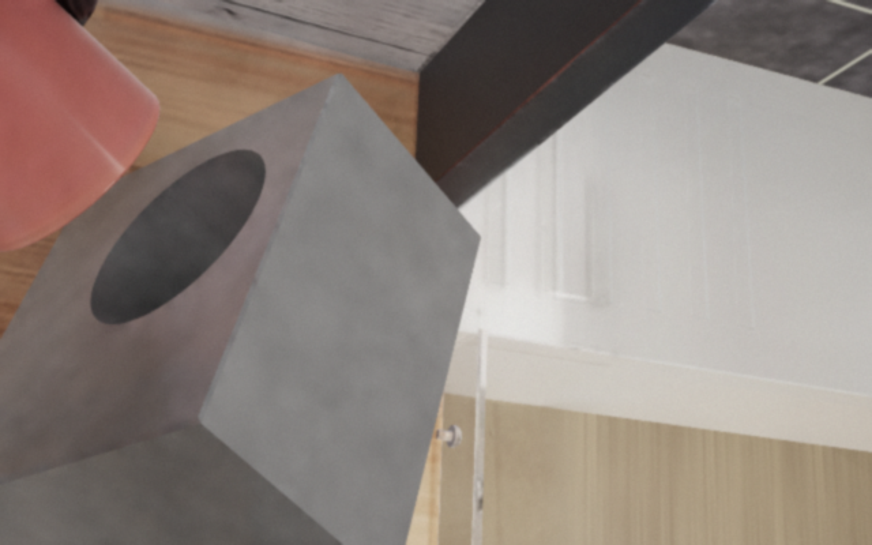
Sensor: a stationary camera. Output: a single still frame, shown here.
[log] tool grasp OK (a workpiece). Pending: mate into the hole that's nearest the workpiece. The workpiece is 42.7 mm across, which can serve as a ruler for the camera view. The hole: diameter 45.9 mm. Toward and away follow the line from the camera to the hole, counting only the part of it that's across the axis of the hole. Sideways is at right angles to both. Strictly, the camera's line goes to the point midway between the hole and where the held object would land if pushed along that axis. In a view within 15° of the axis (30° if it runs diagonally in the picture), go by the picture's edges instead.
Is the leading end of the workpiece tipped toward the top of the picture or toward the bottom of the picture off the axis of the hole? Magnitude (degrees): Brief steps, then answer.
Leading end at [71, 169]
10 mm back along its center line: [35, 132]
If it were straight, that would be at [33, 133]
The difference has a component of 2.8 px toward the top of the picture
At about 5.39 px/mm, that's 2.8 / 5.39 = 0.5 mm
Its back end leans asin(0.5 / 10) = 3° that way, so its leading end points toward the bottom of the picture
Final answer: Down, 3°
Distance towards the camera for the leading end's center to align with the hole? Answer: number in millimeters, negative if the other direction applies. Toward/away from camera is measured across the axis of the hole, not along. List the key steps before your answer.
Leading end at [71, 169], hole at [176, 233]
Gap along the axis ≈ 23.4 mm
Pushed straight in, it lands at [155, 248]
Its miss has a component of 4.3 px further from the camera
Scale that way ≈ 1.88 px/mm
Offset = 4.3 / 1.88 = 2.3 mm
Final answer: 2.3
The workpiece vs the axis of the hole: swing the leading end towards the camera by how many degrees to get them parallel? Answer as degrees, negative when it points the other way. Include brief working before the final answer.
Leading end at [71, 169]
10 mm back along its center line: [35, 132]
If it were straight, that would be at [33, 133]
The difference has a component of 0.6 px nearer to the camera
At about 1.41 px/mm, that's 0.6 / 1.41 = 0.4 mm
Its back end leans asin(0.4 / 10) = 2° that way, so its leading end points further from the camera
Final answer: 2
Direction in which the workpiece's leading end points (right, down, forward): [0.52, 0.66, 0.55]
